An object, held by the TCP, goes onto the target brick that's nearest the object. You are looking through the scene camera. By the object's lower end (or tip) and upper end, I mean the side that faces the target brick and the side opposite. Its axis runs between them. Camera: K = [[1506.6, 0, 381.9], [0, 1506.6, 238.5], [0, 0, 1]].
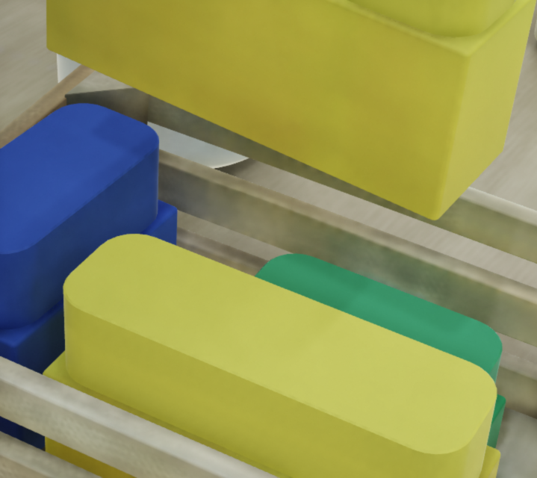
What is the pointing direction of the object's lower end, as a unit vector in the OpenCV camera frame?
[-0.13, 0.78, 0.61]

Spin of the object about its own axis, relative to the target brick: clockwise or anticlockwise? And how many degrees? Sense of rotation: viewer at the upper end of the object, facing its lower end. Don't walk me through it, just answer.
3.6 degrees clockwise

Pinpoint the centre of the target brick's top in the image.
[369, 321]

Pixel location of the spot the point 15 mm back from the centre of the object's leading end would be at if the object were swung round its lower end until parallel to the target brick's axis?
[276, 36]

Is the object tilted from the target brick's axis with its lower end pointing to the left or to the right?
left

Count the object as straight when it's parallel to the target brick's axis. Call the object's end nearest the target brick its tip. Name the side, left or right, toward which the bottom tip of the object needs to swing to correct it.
right

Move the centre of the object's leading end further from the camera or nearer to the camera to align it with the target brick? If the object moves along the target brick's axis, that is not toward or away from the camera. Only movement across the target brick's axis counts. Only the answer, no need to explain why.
nearer

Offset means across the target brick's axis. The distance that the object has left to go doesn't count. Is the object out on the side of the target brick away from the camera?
Yes

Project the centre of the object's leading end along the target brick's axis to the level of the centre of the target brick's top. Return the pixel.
[258, 286]

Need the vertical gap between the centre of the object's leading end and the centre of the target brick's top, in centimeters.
5.16

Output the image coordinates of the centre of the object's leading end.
[271, 98]

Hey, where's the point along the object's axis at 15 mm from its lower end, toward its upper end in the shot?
[278, 37]

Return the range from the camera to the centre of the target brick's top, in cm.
34.2 cm

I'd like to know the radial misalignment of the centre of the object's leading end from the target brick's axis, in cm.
2.72
